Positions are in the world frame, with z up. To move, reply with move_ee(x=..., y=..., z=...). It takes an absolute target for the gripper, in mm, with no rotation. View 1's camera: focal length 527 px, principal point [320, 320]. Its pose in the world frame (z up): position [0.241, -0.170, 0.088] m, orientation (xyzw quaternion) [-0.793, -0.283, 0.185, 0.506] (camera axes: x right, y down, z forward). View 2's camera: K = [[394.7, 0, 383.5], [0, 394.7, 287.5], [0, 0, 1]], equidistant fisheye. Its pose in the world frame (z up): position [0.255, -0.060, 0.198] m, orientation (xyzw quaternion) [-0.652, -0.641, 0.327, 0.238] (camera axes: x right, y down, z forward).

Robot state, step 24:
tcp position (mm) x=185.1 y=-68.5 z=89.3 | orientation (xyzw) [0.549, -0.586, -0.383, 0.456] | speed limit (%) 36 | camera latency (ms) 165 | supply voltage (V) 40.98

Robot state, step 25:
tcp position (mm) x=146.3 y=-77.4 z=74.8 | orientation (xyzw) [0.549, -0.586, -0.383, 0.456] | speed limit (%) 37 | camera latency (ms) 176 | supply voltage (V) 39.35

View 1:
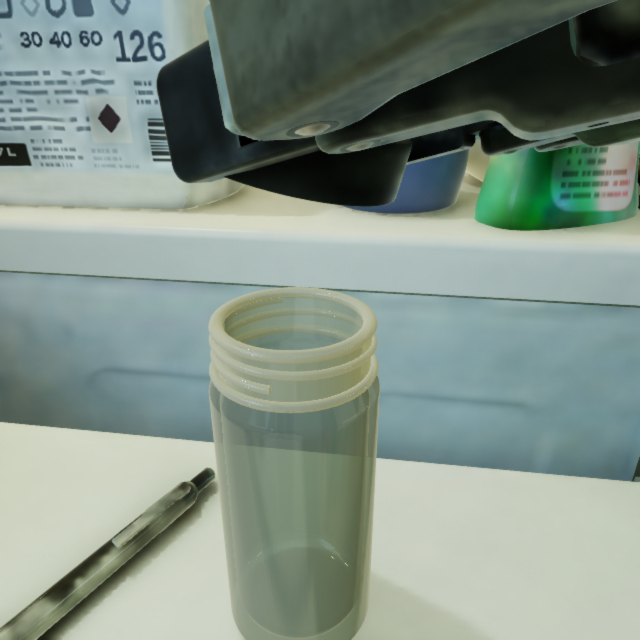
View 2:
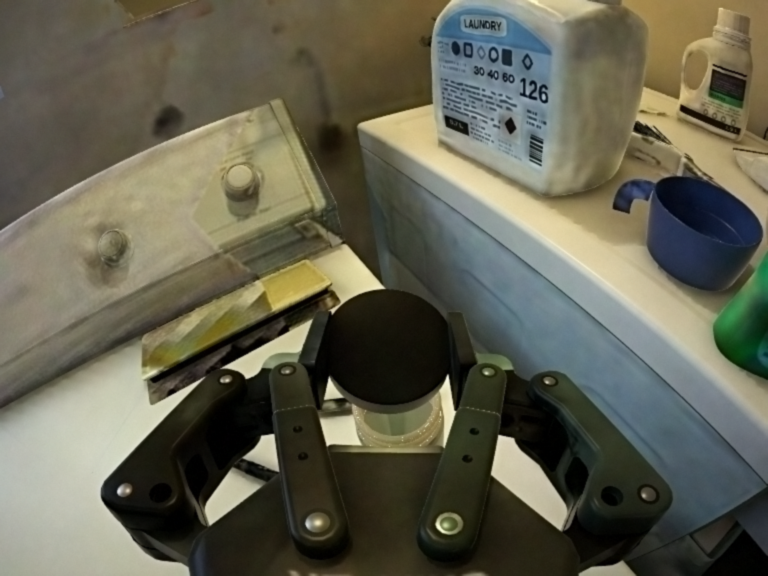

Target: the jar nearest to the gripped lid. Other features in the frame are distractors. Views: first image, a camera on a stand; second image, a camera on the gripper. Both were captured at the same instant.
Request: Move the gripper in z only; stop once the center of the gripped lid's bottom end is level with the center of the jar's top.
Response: move_ee(x=146.3, y=-77.4, z=37.8)
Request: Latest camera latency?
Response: 176 ms
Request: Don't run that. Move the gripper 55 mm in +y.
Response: move_ee(x=146.3, y=-22.4, z=74.8)
